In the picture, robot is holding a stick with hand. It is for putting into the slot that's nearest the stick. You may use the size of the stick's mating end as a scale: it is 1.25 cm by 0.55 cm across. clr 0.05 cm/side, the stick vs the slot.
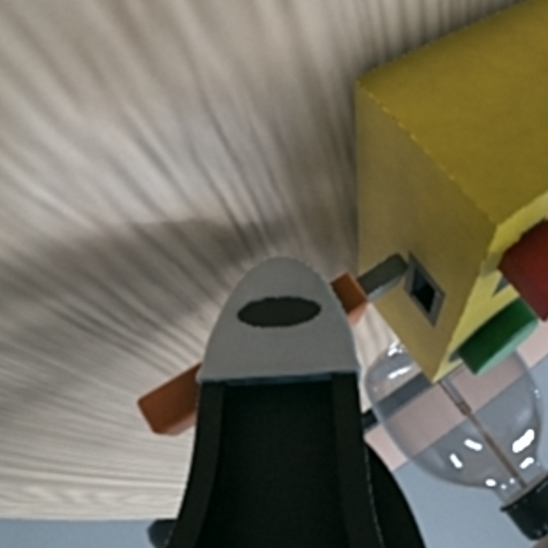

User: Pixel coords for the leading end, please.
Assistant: [400, 266]

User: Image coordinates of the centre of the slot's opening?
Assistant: [422, 291]

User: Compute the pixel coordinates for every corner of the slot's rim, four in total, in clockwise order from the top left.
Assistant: [416, 268], [434, 290], [428, 312], [412, 292]

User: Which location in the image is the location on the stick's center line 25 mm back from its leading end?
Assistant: [318, 319]

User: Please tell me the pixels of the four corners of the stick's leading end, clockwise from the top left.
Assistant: [398, 249], [411, 267], [402, 281], [390, 265]

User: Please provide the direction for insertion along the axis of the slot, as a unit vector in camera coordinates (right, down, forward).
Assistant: [0.85, -0.48, 0.23]

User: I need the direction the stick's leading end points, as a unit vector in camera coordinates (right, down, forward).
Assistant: [0.83, -0.49, 0.26]

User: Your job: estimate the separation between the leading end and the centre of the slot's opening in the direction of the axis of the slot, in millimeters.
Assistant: 3.3

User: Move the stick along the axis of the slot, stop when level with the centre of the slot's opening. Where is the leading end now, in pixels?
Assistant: [410, 259]

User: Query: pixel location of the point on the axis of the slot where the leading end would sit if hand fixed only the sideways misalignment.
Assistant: [412, 298]

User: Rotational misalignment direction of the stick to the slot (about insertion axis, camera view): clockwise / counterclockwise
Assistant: clockwise

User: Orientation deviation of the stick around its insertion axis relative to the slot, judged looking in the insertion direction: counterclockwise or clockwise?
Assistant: clockwise

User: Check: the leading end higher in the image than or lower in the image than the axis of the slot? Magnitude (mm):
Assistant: 8.7 mm higher

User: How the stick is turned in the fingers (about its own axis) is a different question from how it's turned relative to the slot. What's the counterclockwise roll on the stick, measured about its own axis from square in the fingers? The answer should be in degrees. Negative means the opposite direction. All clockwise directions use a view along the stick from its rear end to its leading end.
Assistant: -10

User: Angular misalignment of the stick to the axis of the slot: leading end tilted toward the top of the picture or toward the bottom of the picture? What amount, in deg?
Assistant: 1° up

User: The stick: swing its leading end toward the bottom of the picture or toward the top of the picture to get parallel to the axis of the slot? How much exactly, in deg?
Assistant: 1° down

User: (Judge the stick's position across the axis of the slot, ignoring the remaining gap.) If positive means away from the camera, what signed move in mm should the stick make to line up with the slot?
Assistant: +5.8 mm

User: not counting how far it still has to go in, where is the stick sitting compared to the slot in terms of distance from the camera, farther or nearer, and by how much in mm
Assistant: nearer, 5.8 mm
